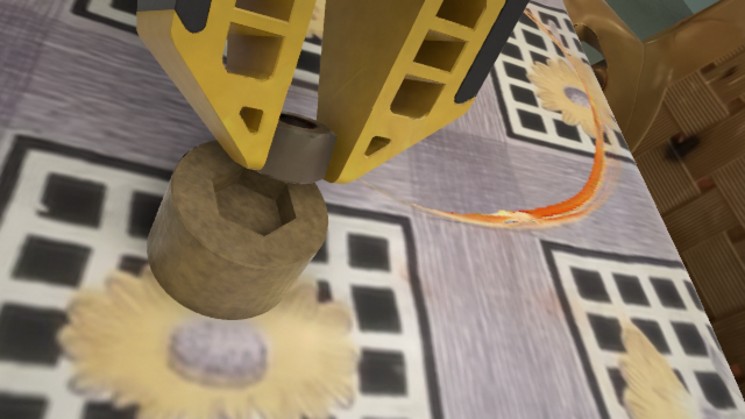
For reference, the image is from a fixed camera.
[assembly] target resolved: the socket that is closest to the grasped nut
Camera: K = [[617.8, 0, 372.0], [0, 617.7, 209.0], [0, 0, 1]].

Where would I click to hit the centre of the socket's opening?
(254,198)
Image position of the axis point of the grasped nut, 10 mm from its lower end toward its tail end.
(293,132)
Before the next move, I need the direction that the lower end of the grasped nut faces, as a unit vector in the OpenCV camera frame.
[-0.29, 0.91, 0.31]
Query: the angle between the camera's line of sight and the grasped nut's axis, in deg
73
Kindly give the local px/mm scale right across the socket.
4.2
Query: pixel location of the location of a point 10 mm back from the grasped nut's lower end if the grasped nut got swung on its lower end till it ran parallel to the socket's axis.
(298,143)
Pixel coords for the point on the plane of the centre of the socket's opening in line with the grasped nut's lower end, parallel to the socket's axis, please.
(275,183)
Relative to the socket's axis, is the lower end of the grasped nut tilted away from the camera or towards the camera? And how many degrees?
25 deg towards
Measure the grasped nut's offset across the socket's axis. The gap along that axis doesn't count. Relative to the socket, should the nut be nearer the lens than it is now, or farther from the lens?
Nearer
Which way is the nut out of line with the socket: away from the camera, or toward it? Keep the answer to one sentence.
It is out of line away from the camera.
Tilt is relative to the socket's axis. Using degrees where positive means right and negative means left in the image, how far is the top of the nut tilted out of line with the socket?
-14°
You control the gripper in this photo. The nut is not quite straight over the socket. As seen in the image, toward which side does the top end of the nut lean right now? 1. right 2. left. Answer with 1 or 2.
2
